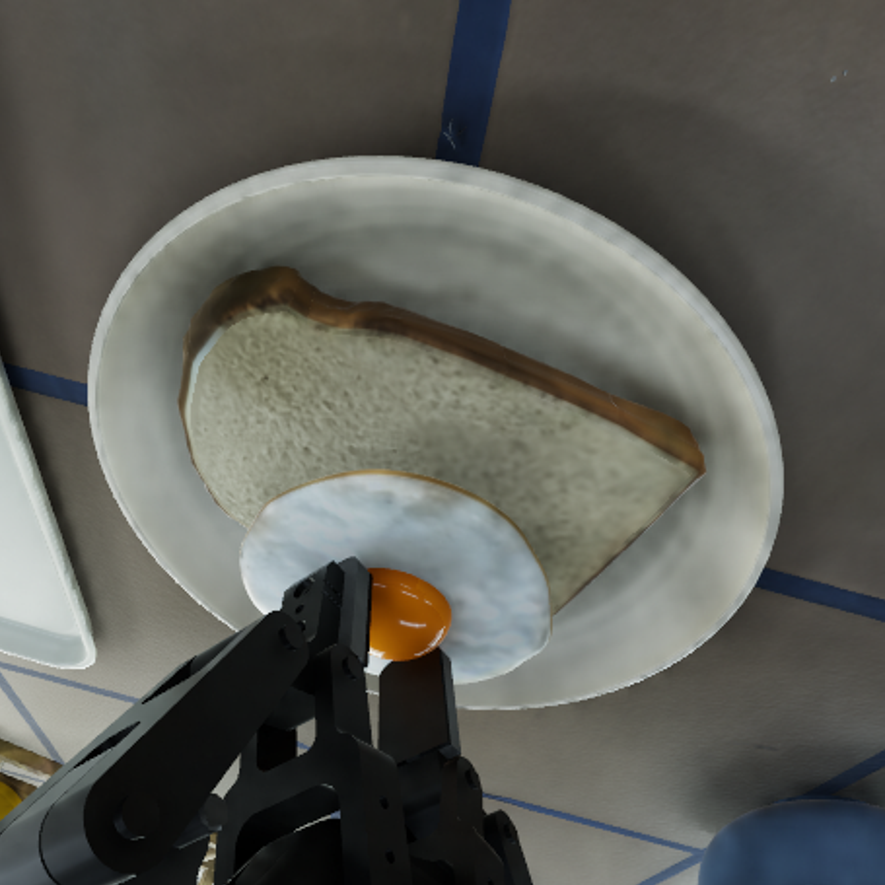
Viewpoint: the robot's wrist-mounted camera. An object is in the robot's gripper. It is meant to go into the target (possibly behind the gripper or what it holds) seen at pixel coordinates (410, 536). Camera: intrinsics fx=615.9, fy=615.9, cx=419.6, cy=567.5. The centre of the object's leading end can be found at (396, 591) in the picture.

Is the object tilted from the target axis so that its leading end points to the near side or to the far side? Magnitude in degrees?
far side, 1°

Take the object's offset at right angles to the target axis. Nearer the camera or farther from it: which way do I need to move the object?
Nearer the camera.

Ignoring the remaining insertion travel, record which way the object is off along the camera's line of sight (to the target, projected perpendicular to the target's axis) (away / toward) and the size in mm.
Away, 10.9 mm

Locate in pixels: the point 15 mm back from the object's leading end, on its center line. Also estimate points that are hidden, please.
(385, 630)

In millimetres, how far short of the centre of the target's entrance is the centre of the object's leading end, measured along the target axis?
13.1 mm

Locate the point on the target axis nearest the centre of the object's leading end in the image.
(400, 568)

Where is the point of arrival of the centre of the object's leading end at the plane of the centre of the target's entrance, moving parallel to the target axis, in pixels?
(406, 559)

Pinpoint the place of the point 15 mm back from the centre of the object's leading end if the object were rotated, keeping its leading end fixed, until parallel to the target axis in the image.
(385, 630)
